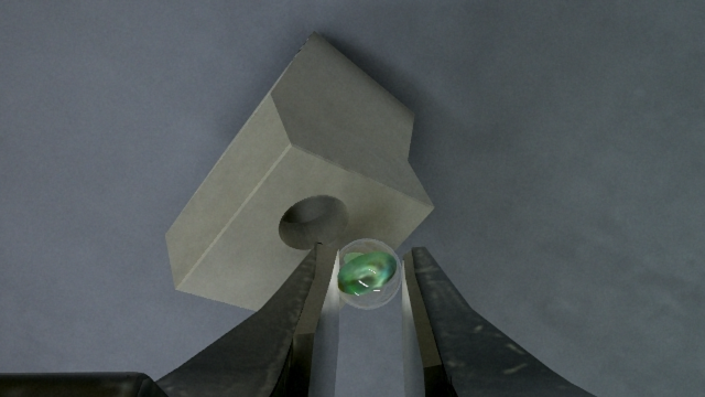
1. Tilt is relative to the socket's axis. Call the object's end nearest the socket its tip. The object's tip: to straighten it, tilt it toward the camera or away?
Away, by 3.6°.
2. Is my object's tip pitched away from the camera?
No.
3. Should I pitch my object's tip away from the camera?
Yes.
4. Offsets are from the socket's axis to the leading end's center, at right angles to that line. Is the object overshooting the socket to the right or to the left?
right
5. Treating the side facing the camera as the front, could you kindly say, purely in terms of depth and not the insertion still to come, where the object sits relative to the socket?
Behind it
